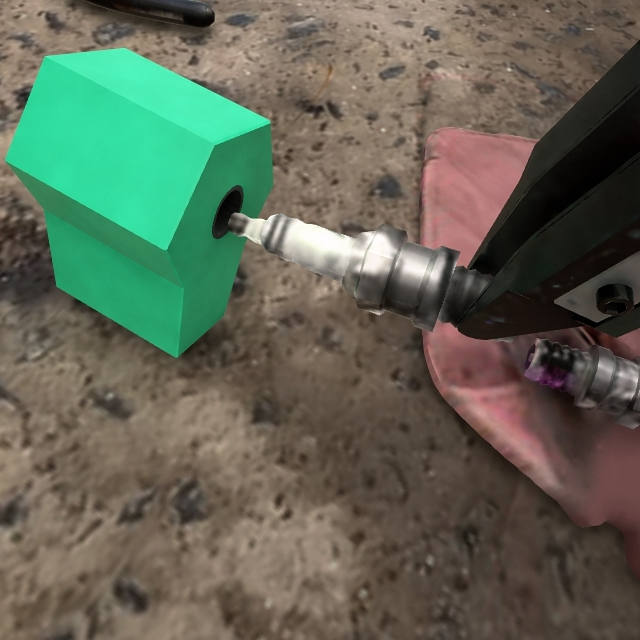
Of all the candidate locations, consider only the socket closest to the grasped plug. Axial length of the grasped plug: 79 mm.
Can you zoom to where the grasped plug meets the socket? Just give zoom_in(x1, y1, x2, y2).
zoom_in(160, 130, 410, 380)
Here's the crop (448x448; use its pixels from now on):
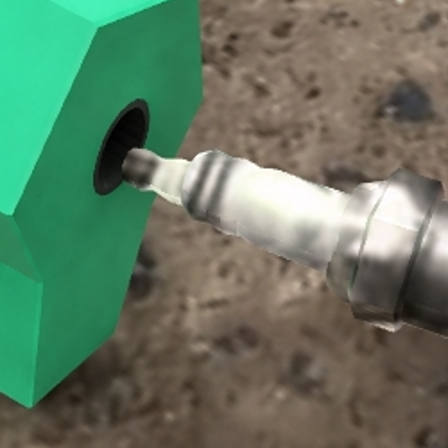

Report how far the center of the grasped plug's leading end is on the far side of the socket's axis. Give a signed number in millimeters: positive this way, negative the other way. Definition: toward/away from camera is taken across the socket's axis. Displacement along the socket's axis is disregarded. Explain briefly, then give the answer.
Leading end at (130, 165), socket at (122, 148)
Gap along the axis ≈ 2.7 mm
Pushed straight in, it lands at (115, 157)
Its miss has a component of 1.9 px to the near side
Scale that way ≈ 2.67 px/mm
Offset = 1.9 / 2.67 = 0.7 mm
So: -0.7

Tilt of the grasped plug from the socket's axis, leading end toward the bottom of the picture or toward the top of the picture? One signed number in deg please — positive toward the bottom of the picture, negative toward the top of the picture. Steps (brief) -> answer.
Leading end at (130, 165)
30 mm back along its center line: (313, 224)
If it were straight, that would be at (301, 258)
The difference has a component of 35.5 px toward the top of the picture
At about 6.91 px/mm, that's 35.5 / 6.91 = 5.1 mm
Its tail end leans asin(5.1 / 30) = 10° that way, so its leading end points toward the bottom of the picture
So: +10

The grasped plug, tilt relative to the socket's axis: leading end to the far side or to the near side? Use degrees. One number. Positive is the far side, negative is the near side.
+4

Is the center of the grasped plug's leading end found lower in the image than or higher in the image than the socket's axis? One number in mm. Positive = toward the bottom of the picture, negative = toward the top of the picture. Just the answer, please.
+1.8

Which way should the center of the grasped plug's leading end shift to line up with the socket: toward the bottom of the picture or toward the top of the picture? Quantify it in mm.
up, 1.8 mm
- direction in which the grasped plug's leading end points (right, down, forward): [-0.92, -0.32, 0.22]
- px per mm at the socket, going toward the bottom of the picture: 6.6
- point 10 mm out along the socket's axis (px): (177, 177)
